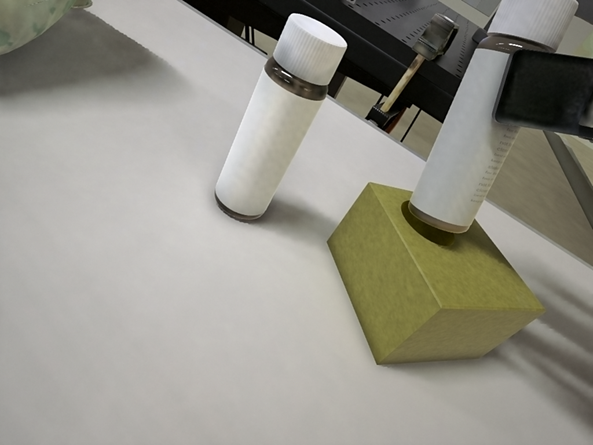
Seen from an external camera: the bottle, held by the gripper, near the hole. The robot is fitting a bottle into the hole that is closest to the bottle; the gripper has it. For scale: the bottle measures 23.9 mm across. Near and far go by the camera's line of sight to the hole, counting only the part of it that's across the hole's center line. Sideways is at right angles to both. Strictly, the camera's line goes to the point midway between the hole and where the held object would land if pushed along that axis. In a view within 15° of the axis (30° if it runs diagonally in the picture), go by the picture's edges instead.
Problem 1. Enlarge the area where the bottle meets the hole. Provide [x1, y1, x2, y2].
[243, 10, 593, 360]
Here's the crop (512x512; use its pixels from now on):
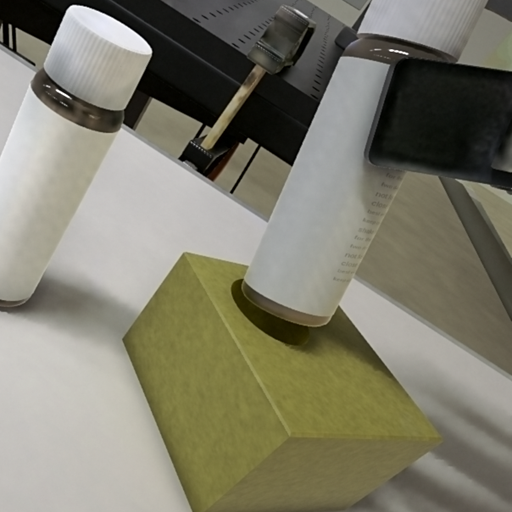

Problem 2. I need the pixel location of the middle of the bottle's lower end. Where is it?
[282, 306]

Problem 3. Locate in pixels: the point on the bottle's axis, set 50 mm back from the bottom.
[374, 114]

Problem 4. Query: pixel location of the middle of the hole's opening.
[270, 310]

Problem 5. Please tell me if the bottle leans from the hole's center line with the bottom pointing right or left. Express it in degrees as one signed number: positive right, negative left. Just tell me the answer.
16

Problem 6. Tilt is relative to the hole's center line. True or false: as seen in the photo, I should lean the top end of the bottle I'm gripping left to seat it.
False

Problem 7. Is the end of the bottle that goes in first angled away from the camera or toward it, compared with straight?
toward

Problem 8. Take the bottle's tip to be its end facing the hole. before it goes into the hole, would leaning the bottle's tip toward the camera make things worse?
yes

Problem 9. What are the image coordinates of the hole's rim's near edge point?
[255, 326]

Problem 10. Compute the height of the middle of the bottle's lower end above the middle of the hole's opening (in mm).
4.2 mm

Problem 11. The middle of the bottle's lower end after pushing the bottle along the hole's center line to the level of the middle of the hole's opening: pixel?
[272, 317]

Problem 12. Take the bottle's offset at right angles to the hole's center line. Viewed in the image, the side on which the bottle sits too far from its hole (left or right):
Right

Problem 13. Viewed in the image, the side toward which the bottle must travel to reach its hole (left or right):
Left

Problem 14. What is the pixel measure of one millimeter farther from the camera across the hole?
1.6

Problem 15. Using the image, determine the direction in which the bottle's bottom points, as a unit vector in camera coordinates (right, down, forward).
[-0.28, 0.88, 0.39]

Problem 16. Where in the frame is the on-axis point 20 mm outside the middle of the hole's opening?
[319, 255]

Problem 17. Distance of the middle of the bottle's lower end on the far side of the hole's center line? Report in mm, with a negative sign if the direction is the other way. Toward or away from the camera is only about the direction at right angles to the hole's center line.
-2.6

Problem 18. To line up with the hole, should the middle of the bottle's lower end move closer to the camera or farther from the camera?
farther

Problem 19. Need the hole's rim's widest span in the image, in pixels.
95 px

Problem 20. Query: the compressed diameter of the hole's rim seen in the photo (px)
40 px
